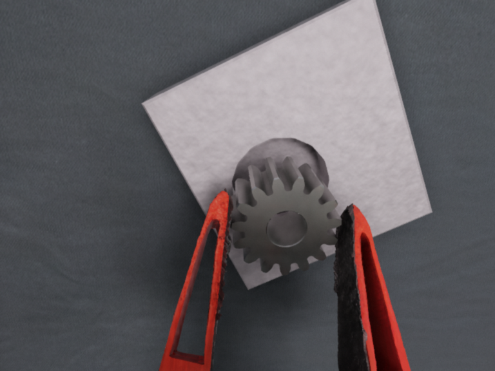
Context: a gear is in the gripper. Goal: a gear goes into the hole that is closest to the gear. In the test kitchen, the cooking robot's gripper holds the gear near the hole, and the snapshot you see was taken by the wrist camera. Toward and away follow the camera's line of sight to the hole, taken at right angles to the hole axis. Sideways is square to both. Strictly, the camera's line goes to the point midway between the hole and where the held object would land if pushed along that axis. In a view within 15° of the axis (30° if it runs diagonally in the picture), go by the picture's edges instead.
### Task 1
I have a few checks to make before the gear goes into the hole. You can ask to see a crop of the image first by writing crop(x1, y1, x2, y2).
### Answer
crop(200, 60, 420, 280)
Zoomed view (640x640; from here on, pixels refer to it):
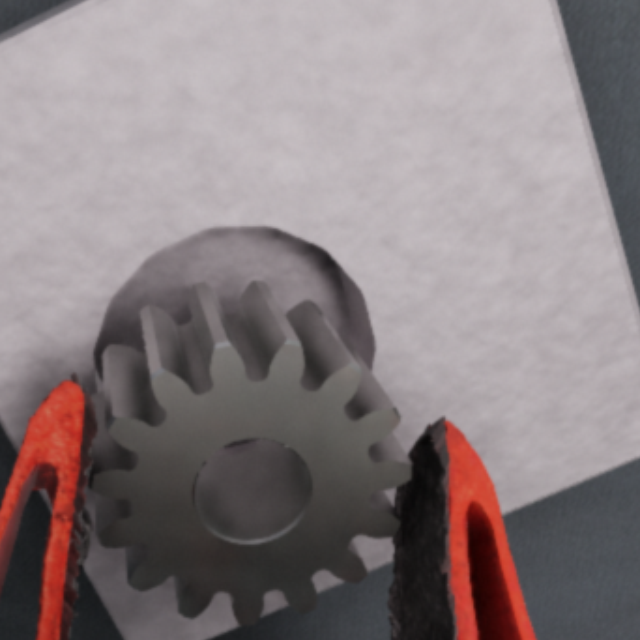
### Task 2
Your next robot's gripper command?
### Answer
Move the gear 4.1 mm right and 3.0 mm toward the camera. Then slide it straight in.
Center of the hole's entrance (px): [235, 364]
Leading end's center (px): [226, 410]
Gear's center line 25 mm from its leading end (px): [251, 490]
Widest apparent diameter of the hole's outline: 284 px
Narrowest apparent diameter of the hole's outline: 258 px
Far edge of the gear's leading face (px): [271, 520]
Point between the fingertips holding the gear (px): [246, 413]
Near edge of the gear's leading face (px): [175, 288]
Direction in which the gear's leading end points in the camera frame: [-0.05, -0.38, 0.92]
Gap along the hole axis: 8.3 mm
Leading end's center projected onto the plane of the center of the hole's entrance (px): [218, 389]
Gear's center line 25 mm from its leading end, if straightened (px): [255, 489]
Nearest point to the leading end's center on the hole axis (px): [244, 384]
